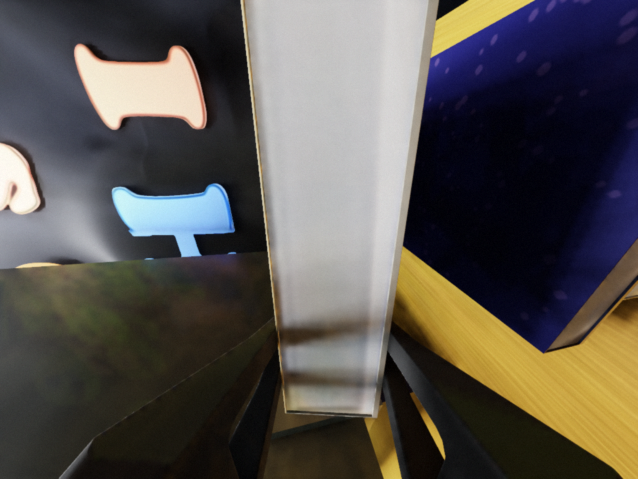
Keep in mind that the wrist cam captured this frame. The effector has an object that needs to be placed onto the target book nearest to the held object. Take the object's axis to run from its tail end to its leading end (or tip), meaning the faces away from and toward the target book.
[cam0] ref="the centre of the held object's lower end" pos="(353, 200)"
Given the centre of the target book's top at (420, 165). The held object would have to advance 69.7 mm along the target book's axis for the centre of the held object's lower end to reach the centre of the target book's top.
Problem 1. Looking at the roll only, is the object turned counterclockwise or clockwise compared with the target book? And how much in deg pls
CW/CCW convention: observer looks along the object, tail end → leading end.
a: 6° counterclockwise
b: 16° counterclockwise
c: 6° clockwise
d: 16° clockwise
a
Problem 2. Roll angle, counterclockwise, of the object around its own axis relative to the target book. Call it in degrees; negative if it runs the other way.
6
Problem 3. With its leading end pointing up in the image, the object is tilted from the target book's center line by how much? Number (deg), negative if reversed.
0
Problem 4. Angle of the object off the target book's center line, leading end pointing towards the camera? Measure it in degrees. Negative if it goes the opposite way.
15
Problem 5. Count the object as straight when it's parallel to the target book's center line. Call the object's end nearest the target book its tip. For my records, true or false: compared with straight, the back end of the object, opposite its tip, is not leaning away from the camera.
False
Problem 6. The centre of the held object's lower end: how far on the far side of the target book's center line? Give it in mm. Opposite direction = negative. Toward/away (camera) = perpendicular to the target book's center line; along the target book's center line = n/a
0
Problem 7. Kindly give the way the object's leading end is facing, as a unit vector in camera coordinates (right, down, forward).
[1.00, 0.01, -0.05]
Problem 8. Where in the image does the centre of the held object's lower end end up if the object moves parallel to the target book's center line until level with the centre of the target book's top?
(415, 198)
